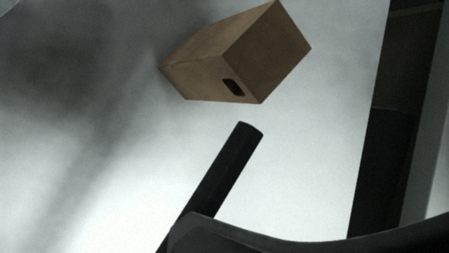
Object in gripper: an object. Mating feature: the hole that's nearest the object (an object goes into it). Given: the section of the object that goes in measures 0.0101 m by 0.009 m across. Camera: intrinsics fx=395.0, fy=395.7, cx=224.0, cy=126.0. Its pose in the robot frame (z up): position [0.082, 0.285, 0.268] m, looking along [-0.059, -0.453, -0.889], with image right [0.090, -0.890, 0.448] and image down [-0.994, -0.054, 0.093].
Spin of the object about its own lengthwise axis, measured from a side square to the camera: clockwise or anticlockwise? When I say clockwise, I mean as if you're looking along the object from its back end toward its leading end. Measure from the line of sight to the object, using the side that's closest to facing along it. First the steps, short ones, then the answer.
Across its leading end, its midline runs from (244, 121) to (259, 132)
Square to the camera, that would run from (242, 121) to (261, 133)
So it's rolled about 33° clockwise
Answer: clockwise
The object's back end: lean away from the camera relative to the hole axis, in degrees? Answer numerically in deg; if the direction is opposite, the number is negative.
10
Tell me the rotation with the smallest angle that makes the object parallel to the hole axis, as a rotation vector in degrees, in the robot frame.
[3, 3, -14]
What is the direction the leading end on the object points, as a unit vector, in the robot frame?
[0.88, -0.47, 0.08]
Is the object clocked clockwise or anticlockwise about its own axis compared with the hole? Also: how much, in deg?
clockwise, 5°
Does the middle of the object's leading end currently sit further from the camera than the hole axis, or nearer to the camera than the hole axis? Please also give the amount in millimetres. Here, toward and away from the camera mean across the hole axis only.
nearer, 10.9 mm
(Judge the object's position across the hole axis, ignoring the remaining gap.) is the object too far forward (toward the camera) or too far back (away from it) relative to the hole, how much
too far forward, 10.9 mm
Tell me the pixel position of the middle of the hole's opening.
(233, 87)
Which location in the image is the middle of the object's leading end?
(251, 127)
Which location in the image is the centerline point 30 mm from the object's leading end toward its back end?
(211, 191)
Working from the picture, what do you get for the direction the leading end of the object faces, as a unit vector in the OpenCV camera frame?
[0.53, -0.84, 0.09]
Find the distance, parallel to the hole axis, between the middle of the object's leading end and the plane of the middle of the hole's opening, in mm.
10.9 mm
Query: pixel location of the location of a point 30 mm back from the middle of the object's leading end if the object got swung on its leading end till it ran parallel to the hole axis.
(201, 183)
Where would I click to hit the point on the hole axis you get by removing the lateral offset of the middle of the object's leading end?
(216, 104)
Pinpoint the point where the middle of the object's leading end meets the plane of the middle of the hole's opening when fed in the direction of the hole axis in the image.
(269, 108)
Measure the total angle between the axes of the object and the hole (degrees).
14°
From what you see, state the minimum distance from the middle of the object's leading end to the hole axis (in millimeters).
20.0 mm
